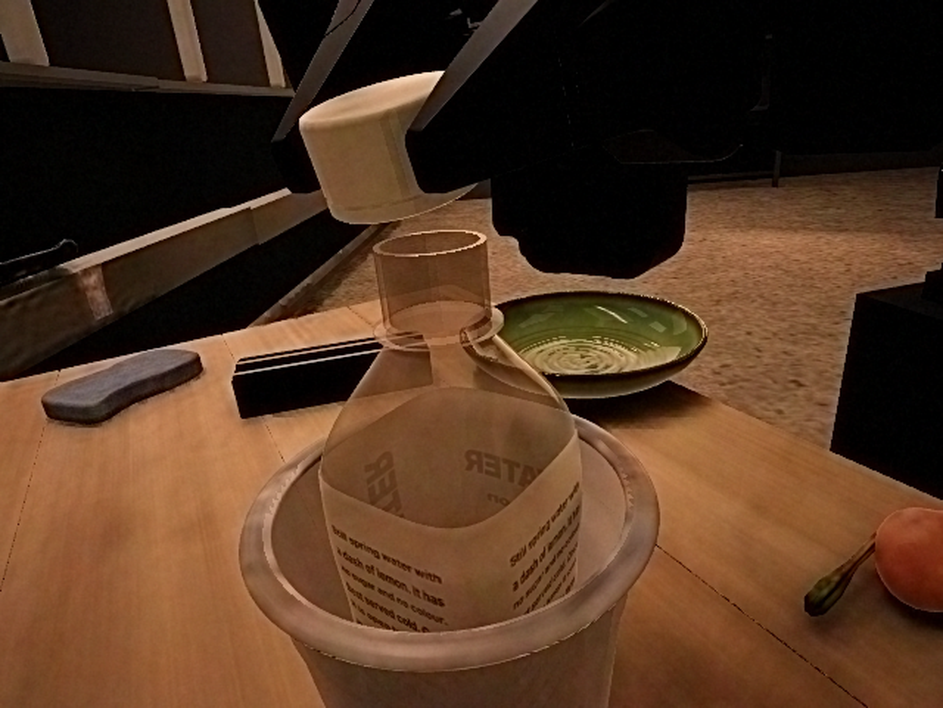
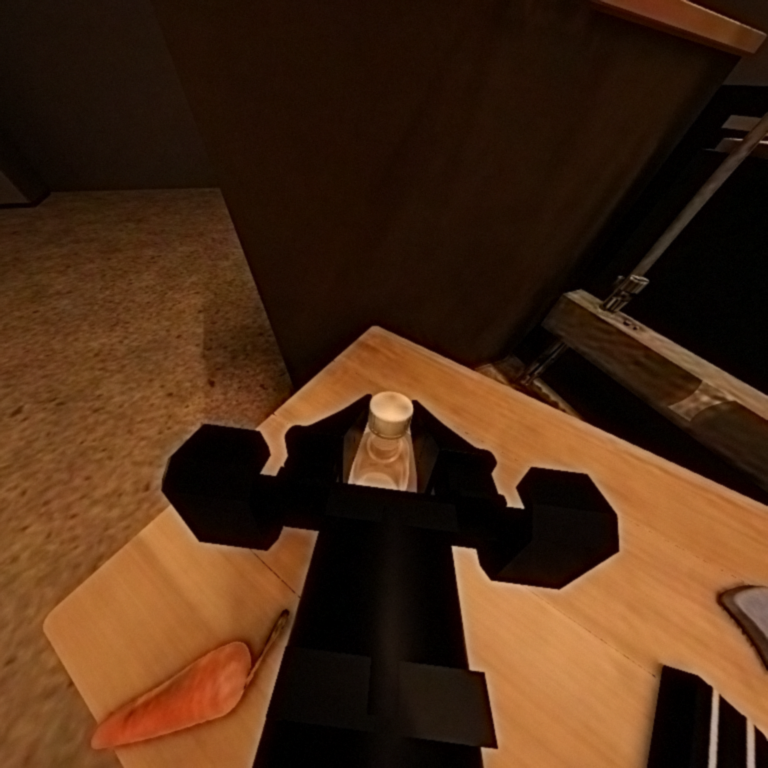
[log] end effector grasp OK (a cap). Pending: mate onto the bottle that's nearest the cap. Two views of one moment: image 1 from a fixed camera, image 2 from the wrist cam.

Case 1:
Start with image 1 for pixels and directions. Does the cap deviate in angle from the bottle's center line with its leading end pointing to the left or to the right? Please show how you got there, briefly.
Leading end at x=407, y=191
10 mm back along its center line: x=393, y=142
If it were straight, that would be at x=401, y=139
The difference has a component of 8.6 px to the left
At about 5.07 px/mm, that's 8.6 / 5.07 = 1.7 mm
Its back end leans asin(1.7 / 10) = 10° that way, so its leading end points to the right
Final answer: right

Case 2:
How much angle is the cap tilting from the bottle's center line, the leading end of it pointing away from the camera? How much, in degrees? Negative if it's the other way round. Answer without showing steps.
+11

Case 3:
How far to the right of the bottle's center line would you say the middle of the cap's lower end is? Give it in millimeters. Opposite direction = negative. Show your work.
Leading end at x=407, y=191, bottle at x=429, y=241
Gap along the axis ≈ 11.5 mm
Pushed straight on, it lands at x=414, y=246
Its miss has a component of 16.1 px to the left
Scale that way ≈ 4.65 px/mm
Offset = 16.1 / 4.65 = 3.5 mm
Final answer: -3.5

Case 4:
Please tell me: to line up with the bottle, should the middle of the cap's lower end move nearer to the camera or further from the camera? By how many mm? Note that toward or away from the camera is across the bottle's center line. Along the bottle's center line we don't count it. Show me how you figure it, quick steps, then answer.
Image 1: leading end at x=407, y=191, bottle at x=429, y=241
Image 2: leading end at x=388, y=423, bottle at x=386, y=435
Let g be the gap along the axis, d the offset away from image 1's camera, and s the offset to the right in image 1
s ≈ -3.5 mm
In image 1 it looks 10.6 mm out along the axis: 0.98 g + 0.2 d = 10.6
In image 2 it looks 9.2 mm out along the axis: 0.45 g - 0.64 d - 0.62 s = 9.2
Solving: g = 11.4 mm, d = -3.0 mm
Final answer: 3.0 mm further
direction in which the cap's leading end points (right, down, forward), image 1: [0.23, 0.81, 0.54]
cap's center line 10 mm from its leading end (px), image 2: x=390, y=414
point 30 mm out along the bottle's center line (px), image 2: x=389, y=415
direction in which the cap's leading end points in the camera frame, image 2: [-0.10, 0.79, 0.60]
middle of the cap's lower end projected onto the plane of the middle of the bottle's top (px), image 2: x=387, y=430
